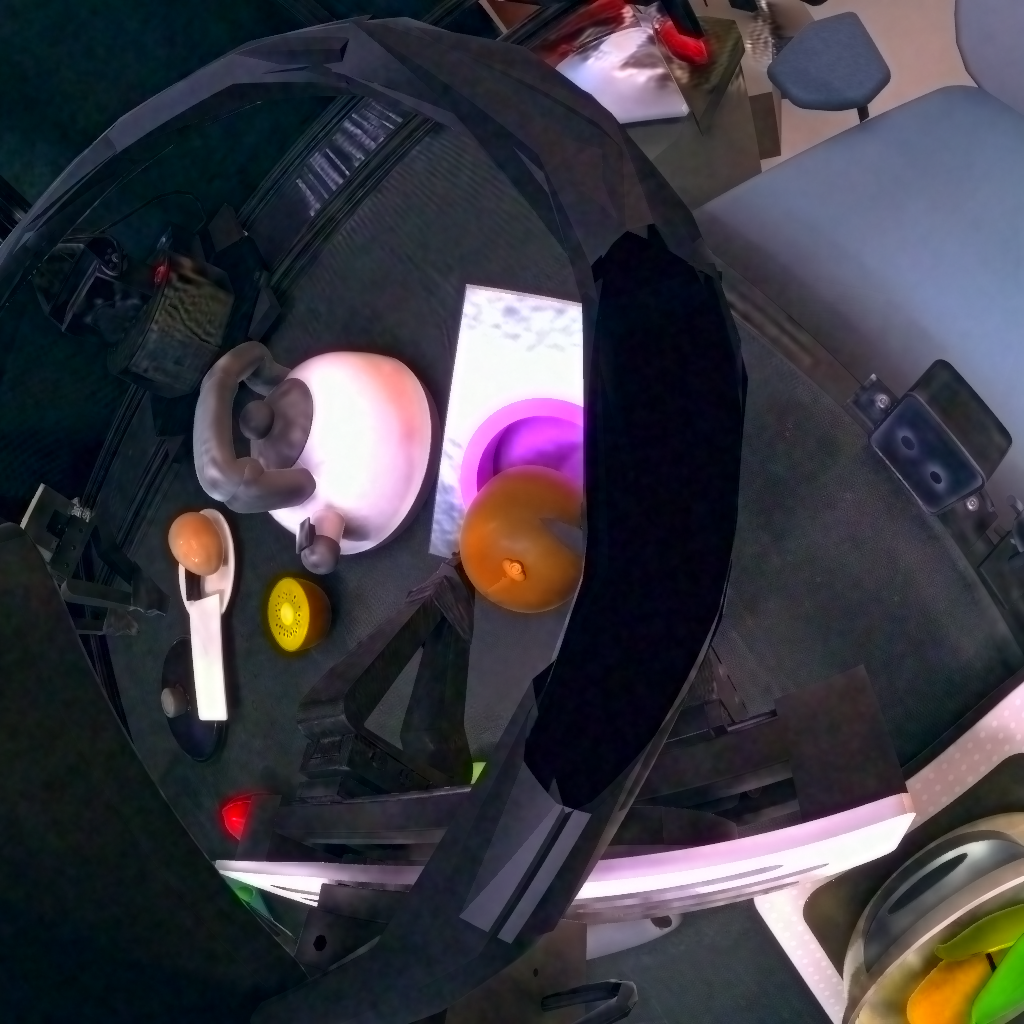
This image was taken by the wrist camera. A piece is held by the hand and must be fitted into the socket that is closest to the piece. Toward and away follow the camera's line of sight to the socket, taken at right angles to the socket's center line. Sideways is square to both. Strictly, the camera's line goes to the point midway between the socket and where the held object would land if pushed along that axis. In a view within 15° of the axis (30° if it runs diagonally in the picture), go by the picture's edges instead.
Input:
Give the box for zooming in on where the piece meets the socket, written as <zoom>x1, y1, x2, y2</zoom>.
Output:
<zoom>370, 370, 700, 700</zoom>
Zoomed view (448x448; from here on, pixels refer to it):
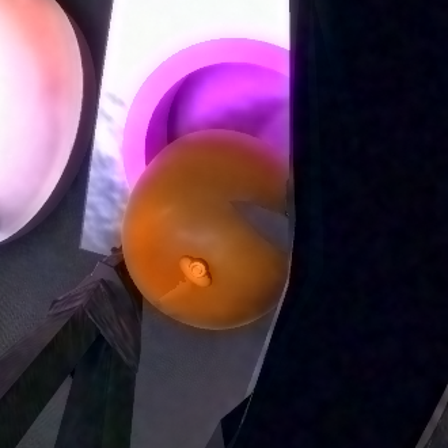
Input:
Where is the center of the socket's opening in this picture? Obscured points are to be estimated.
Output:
(241, 160)
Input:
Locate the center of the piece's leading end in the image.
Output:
(227, 215)
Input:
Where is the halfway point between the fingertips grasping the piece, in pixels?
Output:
(218, 208)
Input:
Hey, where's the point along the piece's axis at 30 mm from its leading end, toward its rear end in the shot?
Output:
(199, 267)
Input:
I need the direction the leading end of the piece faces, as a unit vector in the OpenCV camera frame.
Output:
[0.25, -0.34, 0.91]
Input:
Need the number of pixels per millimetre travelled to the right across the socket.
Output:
4.1
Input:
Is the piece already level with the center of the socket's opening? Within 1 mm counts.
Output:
yes
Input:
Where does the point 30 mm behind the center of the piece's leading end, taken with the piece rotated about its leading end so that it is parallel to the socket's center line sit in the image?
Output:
(198, 266)
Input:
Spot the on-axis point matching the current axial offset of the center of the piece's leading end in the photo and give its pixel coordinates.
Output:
(240, 161)
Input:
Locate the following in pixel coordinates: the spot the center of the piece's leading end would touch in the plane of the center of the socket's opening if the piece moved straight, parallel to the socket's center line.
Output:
(228, 214)
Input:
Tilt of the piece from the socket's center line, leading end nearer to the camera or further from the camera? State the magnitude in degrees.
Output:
0°
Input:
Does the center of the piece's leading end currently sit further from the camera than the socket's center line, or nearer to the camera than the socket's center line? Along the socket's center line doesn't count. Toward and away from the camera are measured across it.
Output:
further
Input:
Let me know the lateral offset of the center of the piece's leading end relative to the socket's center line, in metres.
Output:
0.0149 m
